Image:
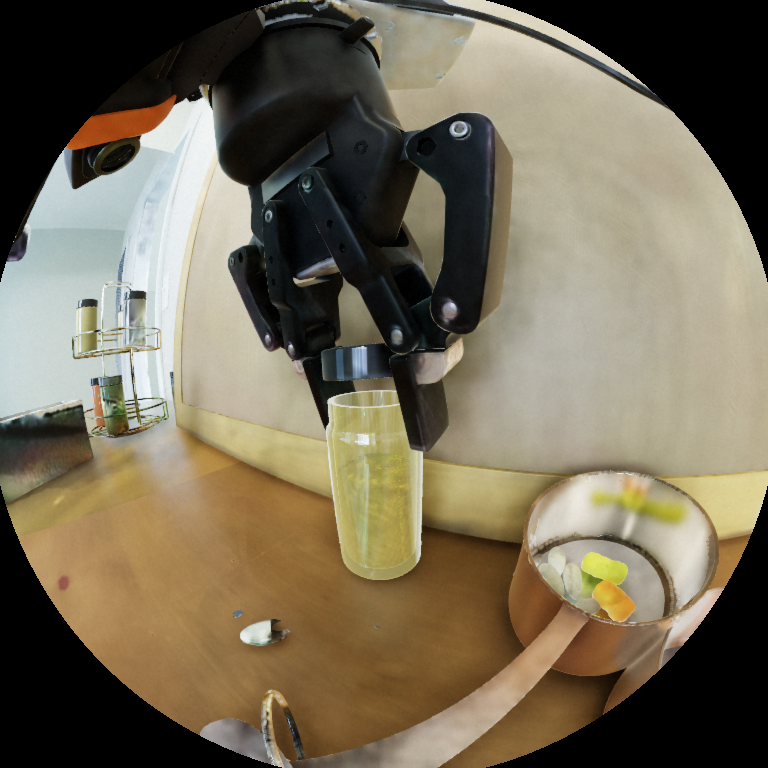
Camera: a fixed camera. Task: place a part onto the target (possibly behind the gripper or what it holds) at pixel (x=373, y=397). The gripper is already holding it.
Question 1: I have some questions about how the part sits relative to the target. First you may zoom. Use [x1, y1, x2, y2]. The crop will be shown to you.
[290, 290, 460, 460]
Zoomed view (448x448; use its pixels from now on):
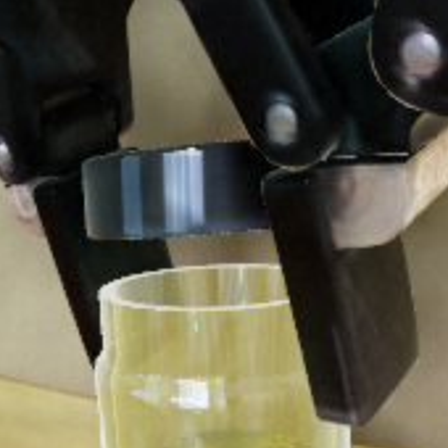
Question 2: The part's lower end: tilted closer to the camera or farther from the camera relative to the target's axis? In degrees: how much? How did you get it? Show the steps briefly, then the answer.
If it were straight, the part would be seen about 84° from end-on
It's seen about 87° from end-on
Its tail end leans 87 - 84 = 3° farther from the camera, so its lower end points closer to the camera
Final answer: closer, 3°
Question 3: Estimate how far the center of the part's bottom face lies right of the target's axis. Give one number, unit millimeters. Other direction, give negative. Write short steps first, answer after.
Lower end at (224, 225), target at (219, 284)
Gap along the axis ≈ 9.2 mm
Pushed straight on, it lands at (227, 281)
Its miss has a component of 8.0 px right
Scale that way ≈ 6.2 px/mm
Offset = 8.0 / 6.2 = 1.3 mm
Final answer: 1.3
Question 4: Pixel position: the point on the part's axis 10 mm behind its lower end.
(220, 163)
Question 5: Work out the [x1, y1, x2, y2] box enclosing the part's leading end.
[87, 214, 361, 239]
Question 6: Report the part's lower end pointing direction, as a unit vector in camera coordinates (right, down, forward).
[0.07, 0.99, 0.08]
